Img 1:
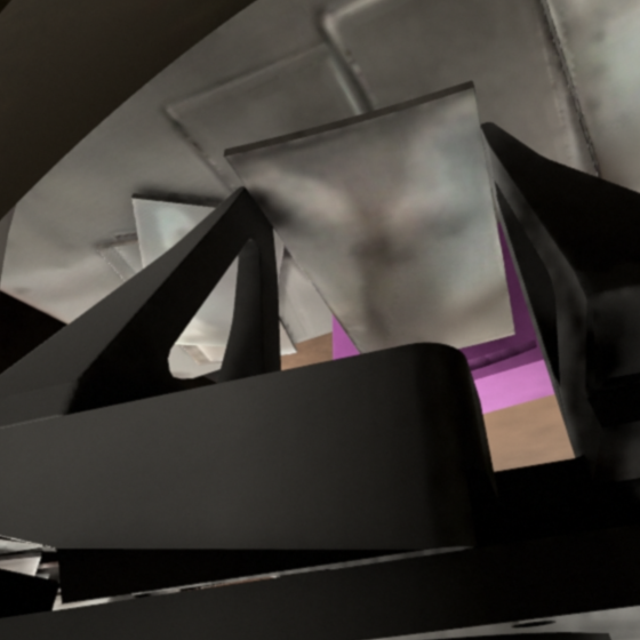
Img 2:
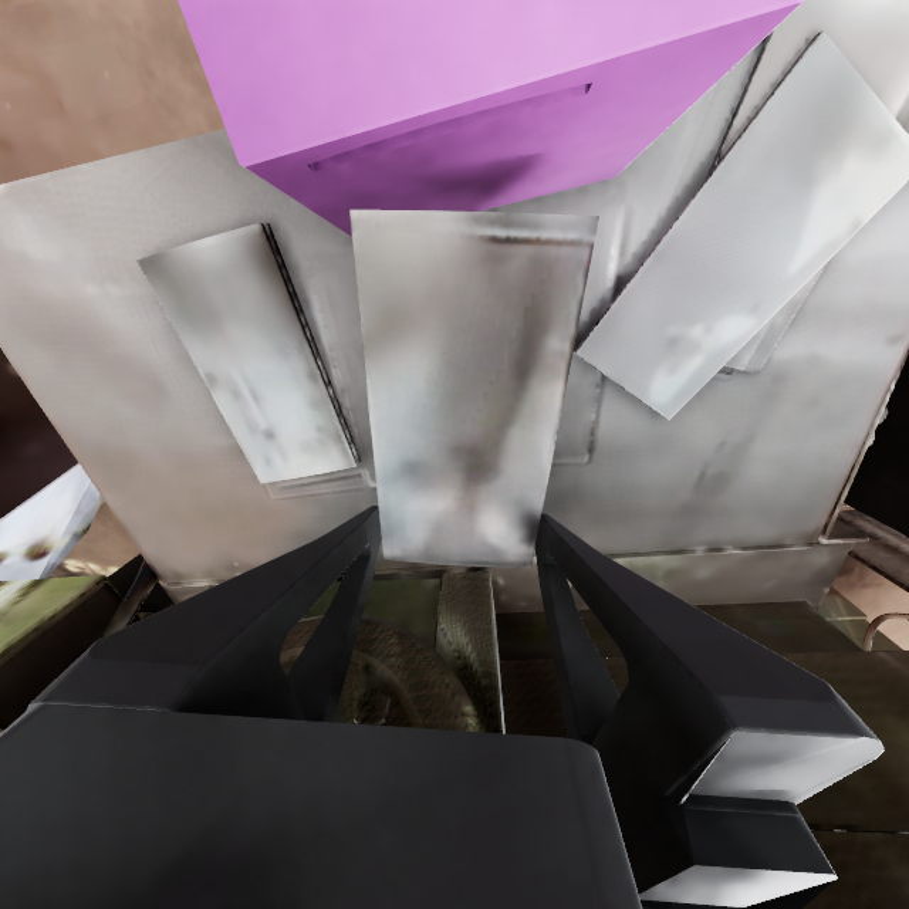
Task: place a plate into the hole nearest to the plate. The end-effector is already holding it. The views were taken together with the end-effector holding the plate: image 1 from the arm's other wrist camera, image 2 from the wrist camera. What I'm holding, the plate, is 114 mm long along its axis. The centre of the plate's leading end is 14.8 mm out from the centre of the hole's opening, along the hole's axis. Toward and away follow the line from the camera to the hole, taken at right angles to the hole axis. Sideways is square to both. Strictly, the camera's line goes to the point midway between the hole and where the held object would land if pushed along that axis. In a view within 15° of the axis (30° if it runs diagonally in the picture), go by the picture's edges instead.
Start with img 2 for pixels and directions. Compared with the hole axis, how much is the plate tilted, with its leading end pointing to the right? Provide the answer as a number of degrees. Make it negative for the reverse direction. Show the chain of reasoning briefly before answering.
Leading end at [473, 213]
50 mm back along its center line: [463, 411]
If it were straight, that would be at [499, 409]
The difference has a component of 35.0 px to the left
At about 3.2 px/mm, that's 35.0 / 3.2 = 10.9 mm
Its tail end leans asin(10.9 / 50) = 13° that way, so its leading end points to the right
So: 13

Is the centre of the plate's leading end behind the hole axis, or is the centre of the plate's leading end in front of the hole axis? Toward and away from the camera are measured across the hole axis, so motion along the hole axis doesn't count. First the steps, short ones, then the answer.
Img 2: leading end at [473, 213], hole at [441, 128]
Img 1: leading end at [439, 348], hole at [464, 367]
Let g be the gap along the axis, d the offset away from img 2's camera, and s the offset to the right in img 2
s ≈ 4.2 mm
In img 2 it looks 15.2 mm out along the axis: 0.92 g + 0.38 d - 0.01 s = 15.2
In img 1 it looks 12.2 mm out along the axis: 0.5 g + 0.75 d + 0.43 s = 12.2
Solving: g = 15.0 mm, d = 3.9 mm
So: behind

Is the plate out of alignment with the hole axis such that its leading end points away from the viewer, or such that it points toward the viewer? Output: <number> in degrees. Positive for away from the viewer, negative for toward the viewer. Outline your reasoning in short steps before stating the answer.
If it were straight, the plate would be seen about 77° from end-on
It's seen about 77° from end-on
Its tail end leans 77 - 77 = 0°
So: 0

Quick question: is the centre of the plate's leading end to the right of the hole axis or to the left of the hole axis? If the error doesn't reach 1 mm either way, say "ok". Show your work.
Leading end at [473, 213], hole at [441, 128]
Gap along the axis ≈ 14.8 mm
Pushed straight in, it lands at [462, 132]
Its miss has a component of 19.7 px to the right
Scale that way ≈ 4.68 px/mm
Offset = 19.7 / 4.68 = 4.2 mm
So: right
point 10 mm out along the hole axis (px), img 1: [455, 358]
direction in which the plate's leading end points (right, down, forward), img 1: [0.25, 0.58, 0.78]
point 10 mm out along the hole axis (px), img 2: [450, 187]
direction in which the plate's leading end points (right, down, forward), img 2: [0.03, -0.90, -0.44]
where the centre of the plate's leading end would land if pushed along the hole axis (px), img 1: [453, 361]
